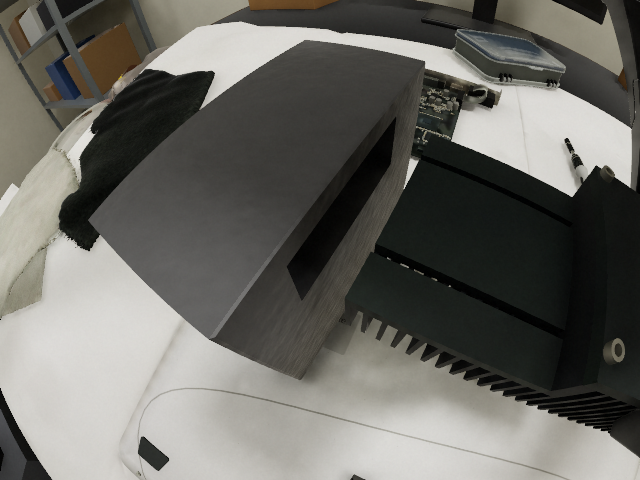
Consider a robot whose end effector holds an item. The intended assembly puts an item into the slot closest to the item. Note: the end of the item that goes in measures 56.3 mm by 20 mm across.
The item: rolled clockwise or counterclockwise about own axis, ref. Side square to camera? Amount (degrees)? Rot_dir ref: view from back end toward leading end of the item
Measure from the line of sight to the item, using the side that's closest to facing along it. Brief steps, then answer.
Across its leading end, its midline runs from (345, 312) to (426, 158)
Square to the camera, that would run from (354, 313) to (430, 126)
So it's rolled about 35° clockwise
Answer: clockwise, 35°
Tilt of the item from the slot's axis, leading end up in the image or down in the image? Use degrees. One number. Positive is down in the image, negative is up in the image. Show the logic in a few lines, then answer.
Leading end at (395, 221)
50 mm back along its center line: (555, 294)
If it were straight, that would be at (553, 297)
The difference has a component of 3.3 px up in the image
At about 3.73 px/mm, that's 3.3 / 3.73 = 0.9 mm
Its back end leans asin(0.9 / 50) = 1° that way, so its leading end points down in the image
Answer: 1
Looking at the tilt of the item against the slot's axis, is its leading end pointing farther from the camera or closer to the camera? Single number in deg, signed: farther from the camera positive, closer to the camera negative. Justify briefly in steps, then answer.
If it were straight, the item would be seen about 83° from end-on
It's seen about 83° from end-on
Its back end leans 83 - 83 = 0°
Answer: 0
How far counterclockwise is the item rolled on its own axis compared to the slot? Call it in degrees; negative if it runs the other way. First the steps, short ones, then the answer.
Across its leading end, its midline runs from (345, 312) to (426, 158)
Matched to the slot, that would run from (345, 312) to (426, 158)
So it's rolled about 0°
Answer: 0
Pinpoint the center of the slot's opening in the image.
(354, 200)
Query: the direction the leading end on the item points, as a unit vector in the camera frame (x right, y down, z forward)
[-0.86, -0.39, 0.34]
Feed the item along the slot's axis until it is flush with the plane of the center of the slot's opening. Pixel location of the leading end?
(354, 203)
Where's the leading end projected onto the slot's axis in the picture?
(395, 217)
